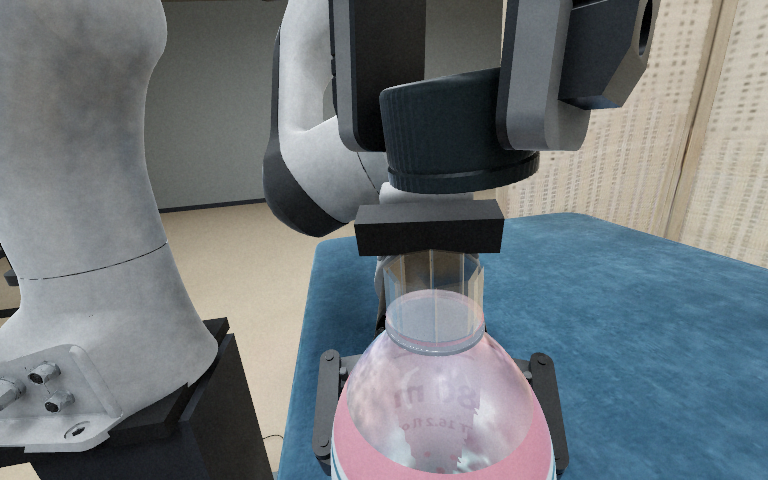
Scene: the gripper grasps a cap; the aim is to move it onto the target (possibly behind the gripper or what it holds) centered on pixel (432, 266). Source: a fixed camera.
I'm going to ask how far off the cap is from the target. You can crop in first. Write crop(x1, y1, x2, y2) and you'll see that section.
crop(330, 40, 670, 380)
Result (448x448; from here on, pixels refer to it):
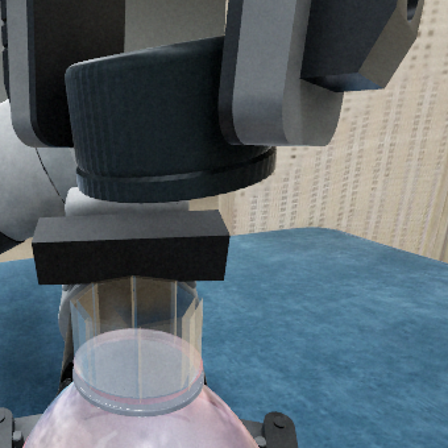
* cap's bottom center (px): (171, 174)
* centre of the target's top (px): (135, 298)
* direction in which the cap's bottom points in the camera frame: [0.16, 0.90, 0.41]
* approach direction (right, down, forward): [0.08, 0.94, 0.32]
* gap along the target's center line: 24.3 mm
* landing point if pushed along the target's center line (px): (170, 307)
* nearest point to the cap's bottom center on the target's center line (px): (131, 173)
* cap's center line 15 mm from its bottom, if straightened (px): (171, 75)

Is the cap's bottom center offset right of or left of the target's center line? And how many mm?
right, 6.6 mm

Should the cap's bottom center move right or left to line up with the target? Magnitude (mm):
left, 6.6 mm

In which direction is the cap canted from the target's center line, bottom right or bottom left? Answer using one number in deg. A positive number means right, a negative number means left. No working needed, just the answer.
+3

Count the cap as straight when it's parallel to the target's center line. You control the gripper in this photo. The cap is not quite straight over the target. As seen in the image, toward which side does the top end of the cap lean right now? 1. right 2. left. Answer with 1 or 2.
2

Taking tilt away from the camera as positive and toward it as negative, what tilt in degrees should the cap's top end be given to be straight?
+6°

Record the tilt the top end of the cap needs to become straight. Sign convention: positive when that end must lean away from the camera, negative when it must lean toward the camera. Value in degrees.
6°

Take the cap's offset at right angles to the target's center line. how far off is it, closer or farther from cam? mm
closer, 4.2 mm

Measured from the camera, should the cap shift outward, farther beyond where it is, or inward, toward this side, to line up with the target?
Outward
